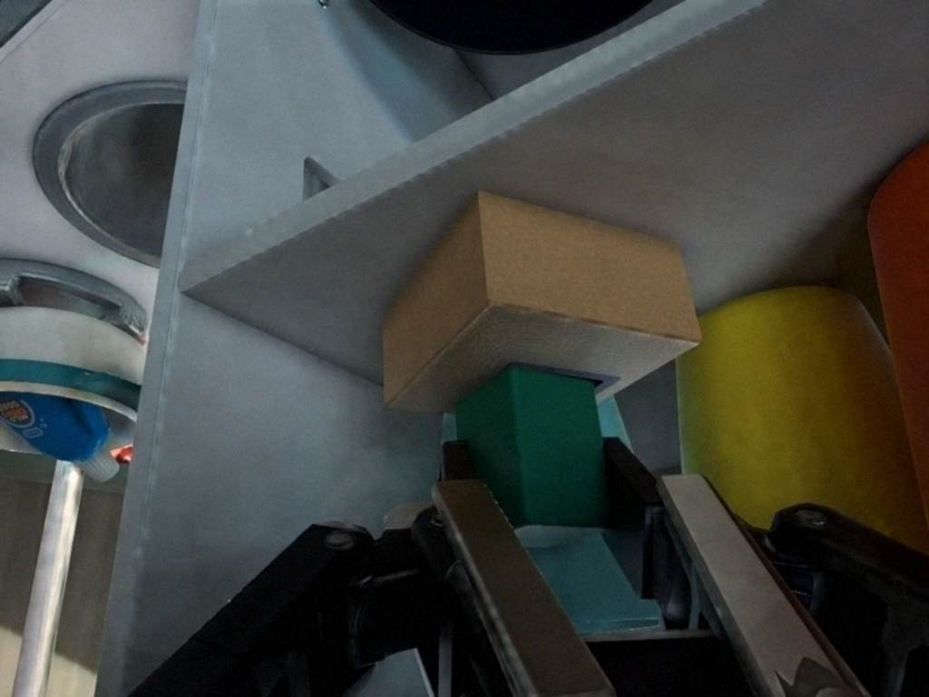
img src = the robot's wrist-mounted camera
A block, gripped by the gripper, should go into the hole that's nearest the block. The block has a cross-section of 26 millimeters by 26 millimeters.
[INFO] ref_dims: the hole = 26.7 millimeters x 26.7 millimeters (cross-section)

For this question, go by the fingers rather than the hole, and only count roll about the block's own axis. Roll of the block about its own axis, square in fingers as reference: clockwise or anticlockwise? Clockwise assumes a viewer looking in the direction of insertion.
clockwise
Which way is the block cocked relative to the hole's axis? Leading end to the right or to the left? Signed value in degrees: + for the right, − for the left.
0
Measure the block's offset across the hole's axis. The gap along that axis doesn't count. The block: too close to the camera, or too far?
Too close
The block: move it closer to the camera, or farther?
Farther
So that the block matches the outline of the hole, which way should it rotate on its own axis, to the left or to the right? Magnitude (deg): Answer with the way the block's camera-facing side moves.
left, 6°
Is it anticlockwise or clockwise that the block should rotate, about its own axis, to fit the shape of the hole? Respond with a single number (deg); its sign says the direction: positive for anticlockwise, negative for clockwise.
6
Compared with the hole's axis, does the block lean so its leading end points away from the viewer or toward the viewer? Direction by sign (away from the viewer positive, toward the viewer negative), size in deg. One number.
-1
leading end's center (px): (522, 391)
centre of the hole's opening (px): (535, 394)
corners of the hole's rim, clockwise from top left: (467, 406), (516, 368), (606, 380), (550, 415)
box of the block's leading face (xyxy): [451, 363, 595, 414]
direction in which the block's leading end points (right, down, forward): [-0.07, -0.90, 0.42]
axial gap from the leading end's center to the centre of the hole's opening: 2.3 mm
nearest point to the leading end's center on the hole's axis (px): (536, 402)
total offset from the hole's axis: 9.4 mm
